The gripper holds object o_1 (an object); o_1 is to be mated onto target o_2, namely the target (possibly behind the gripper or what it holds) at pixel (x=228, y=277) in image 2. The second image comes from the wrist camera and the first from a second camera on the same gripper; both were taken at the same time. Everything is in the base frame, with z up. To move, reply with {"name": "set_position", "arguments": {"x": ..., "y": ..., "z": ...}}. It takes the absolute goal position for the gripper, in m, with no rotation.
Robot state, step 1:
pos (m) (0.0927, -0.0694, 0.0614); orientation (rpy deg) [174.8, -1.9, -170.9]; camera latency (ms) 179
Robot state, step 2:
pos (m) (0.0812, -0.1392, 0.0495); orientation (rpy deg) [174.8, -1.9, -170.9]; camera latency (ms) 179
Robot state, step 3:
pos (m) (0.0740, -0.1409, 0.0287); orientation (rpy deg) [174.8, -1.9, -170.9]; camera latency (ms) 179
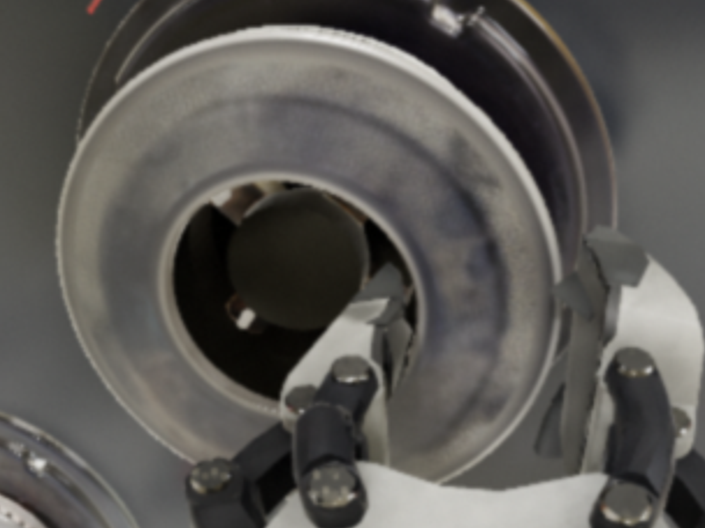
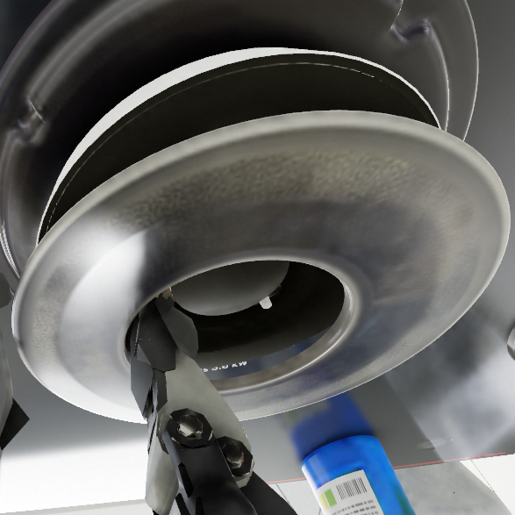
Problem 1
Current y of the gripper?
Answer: -0.1409 m
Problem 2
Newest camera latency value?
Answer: 179 ms
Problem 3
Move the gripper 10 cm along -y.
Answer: {"name": "set_position", "arguments": {"x": 0.0740, "y": -0.2409, "z": 0.0287}}
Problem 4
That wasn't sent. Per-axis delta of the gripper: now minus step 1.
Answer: (-0.0187, -0.0715, -0.0327)
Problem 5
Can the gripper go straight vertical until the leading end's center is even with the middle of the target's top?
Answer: {"name": "set_position", "arguments": {"x": 0.0740, "y": -0.1409, "z": 0.0082}}
